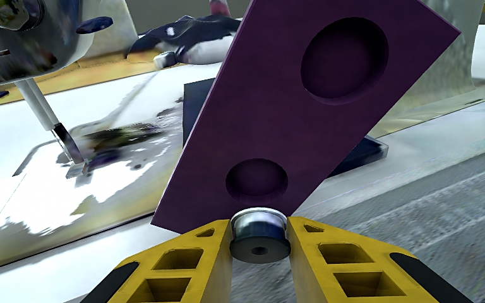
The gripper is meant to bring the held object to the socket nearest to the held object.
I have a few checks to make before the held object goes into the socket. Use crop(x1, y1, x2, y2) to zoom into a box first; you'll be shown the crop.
crop(180, 160, 320, 300)
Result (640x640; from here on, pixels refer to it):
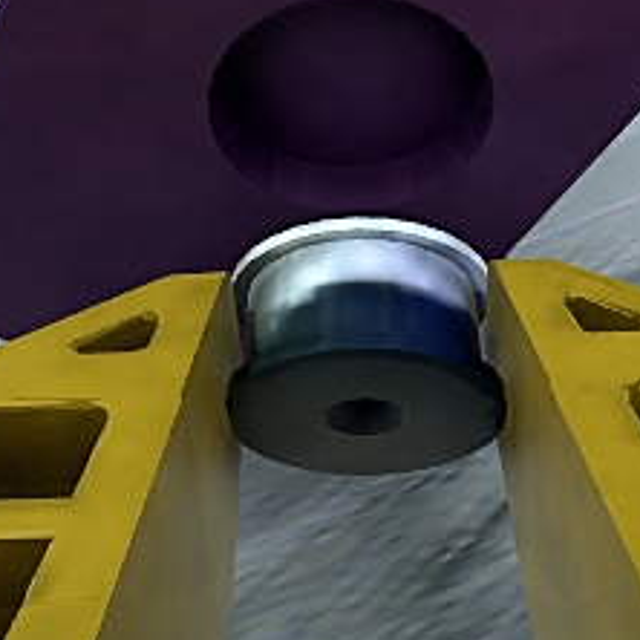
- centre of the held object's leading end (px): [360, 291]
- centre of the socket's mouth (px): [350, 110]
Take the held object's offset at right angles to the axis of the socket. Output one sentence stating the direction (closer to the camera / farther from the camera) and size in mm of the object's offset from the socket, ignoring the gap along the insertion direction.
The object is 3.5 mm farther from the camera.
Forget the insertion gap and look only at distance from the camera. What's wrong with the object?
Too far from the camera.
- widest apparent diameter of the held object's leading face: 261 px
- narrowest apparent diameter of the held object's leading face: 137 px
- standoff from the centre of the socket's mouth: 19.0 mm
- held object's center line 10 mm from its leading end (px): [364, 407]
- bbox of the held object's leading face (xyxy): [231, 217, 492, 354]
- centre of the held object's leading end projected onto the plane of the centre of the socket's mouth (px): [352, 136]
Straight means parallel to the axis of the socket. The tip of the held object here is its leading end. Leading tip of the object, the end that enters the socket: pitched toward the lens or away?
Toward the lens
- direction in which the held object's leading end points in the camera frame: [0.02, -0.69, 0.73]
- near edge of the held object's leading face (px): [356, 217]
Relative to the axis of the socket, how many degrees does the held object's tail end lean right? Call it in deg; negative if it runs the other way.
-1
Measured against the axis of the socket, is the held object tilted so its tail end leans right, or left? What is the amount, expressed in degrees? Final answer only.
left, 1°
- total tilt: 9°
